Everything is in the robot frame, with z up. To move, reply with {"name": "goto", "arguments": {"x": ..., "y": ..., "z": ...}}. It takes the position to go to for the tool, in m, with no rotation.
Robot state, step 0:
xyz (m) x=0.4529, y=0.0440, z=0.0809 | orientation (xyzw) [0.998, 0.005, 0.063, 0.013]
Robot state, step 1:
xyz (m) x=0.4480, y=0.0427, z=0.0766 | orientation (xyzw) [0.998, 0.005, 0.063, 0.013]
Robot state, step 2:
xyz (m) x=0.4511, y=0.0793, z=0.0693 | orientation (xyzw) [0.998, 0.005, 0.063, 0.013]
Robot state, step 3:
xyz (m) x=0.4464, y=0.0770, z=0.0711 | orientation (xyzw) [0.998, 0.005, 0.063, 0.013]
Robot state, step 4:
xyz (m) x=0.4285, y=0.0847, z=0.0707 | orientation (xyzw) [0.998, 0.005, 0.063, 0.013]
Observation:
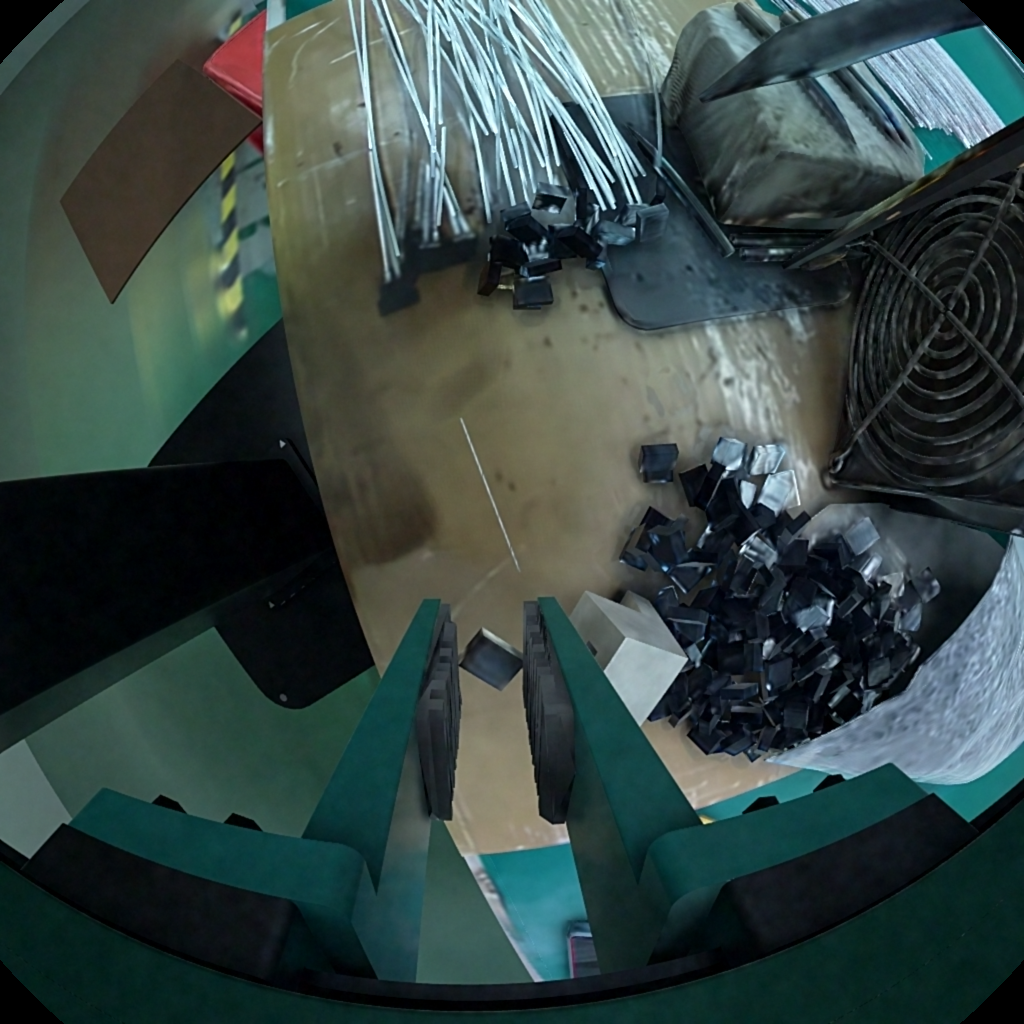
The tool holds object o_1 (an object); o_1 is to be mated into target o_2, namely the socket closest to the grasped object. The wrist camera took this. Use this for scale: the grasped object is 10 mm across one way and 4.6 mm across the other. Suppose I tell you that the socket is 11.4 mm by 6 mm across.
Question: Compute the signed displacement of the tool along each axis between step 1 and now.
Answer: x=-0.0195, y=0.0420, z=-0.0059
